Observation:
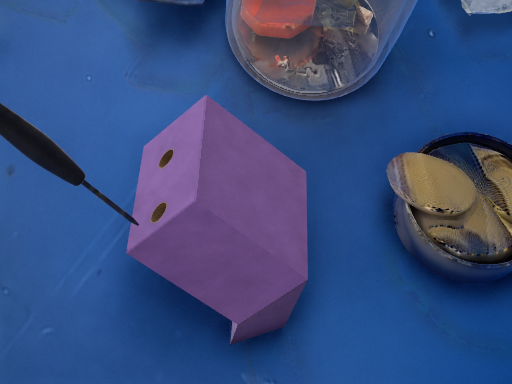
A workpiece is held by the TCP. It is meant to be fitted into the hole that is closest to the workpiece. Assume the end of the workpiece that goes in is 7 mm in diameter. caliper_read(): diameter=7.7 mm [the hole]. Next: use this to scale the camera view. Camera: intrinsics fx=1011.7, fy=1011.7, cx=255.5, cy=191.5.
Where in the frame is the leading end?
[138, 225]

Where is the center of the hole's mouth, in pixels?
[158, 212]

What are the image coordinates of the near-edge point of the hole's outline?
[162, 214]

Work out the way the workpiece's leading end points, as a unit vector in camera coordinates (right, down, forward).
[0.69, 0.59, 0.42]

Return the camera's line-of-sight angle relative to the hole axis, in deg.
66.4

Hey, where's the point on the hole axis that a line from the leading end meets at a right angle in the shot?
[150, 206]

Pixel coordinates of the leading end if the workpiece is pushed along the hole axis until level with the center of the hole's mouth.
[147, 231]

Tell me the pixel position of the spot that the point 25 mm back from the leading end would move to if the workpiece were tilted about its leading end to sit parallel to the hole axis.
[78, 185]

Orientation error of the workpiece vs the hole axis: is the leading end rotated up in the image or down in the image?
Down

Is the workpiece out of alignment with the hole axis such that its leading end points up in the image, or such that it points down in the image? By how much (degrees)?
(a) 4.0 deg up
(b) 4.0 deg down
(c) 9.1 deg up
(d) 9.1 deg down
b

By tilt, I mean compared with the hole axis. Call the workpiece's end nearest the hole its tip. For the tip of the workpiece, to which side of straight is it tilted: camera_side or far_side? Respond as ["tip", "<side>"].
["tip", "camera_side"]

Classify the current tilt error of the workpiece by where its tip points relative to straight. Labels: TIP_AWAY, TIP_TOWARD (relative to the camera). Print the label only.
TIP_TOWARD
